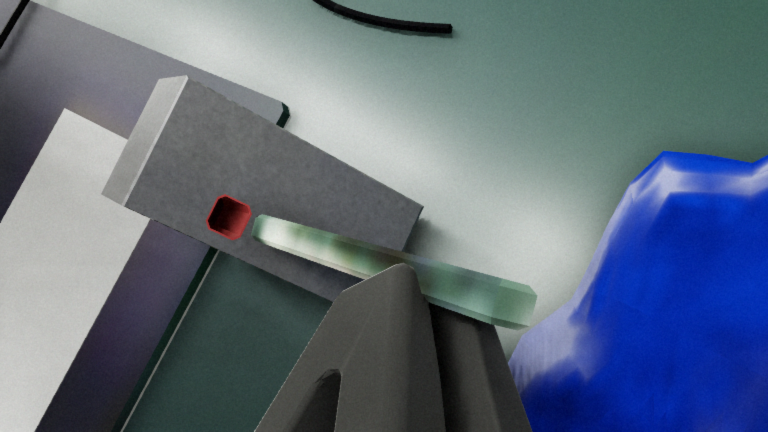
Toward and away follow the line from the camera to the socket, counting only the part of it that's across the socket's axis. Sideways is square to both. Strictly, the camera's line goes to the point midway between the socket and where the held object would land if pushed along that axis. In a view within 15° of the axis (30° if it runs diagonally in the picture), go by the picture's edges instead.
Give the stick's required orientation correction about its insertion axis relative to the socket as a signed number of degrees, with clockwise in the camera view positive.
10.7°
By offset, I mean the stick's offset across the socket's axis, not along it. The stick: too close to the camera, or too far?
Too far
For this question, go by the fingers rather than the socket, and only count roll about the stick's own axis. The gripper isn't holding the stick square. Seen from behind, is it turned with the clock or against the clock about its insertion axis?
It's turned against the clock.
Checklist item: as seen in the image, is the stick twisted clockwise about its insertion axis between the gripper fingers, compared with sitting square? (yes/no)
No
